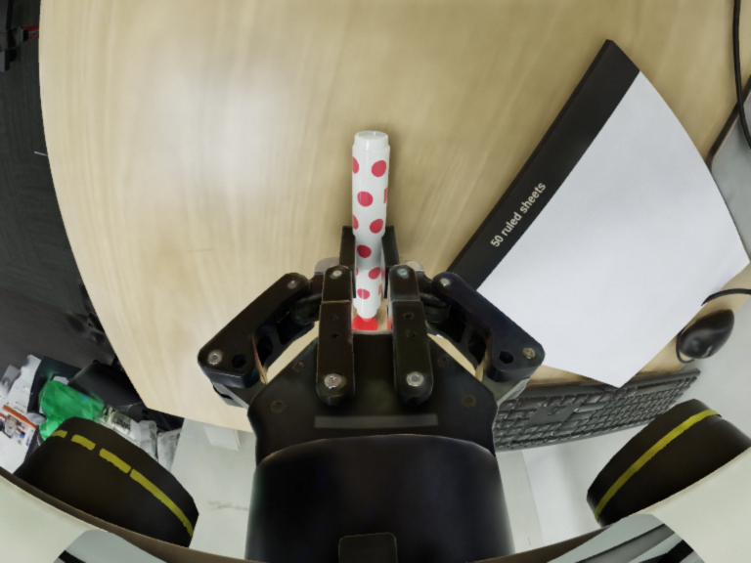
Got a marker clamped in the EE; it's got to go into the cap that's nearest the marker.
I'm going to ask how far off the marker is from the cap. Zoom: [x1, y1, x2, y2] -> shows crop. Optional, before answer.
[340, 260, 440, 360]
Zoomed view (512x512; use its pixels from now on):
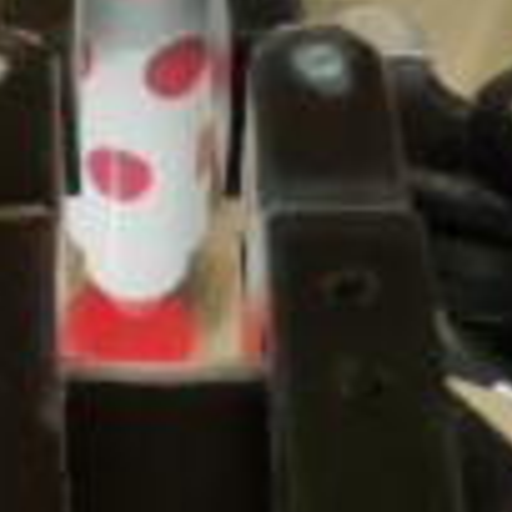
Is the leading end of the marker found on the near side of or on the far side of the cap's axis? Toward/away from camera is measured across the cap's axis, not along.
far side
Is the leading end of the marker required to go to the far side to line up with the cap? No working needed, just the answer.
no
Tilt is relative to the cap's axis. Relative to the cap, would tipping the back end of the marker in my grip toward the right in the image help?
Yes
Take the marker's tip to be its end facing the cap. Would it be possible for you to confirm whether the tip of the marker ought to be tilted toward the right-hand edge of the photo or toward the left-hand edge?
It ought to be tilted toward the left-hand edge.
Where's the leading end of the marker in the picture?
(135, 302)
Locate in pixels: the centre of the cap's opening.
(127, 329)
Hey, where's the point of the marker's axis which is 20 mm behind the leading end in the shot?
(137, 191)
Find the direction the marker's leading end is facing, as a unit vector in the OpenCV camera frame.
[-0.03, 0.75, 0.67]
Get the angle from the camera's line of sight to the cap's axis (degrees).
42°
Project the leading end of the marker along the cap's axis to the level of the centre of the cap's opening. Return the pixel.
(130, 319)
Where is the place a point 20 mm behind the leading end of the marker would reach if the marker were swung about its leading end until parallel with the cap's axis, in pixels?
(162, 193)
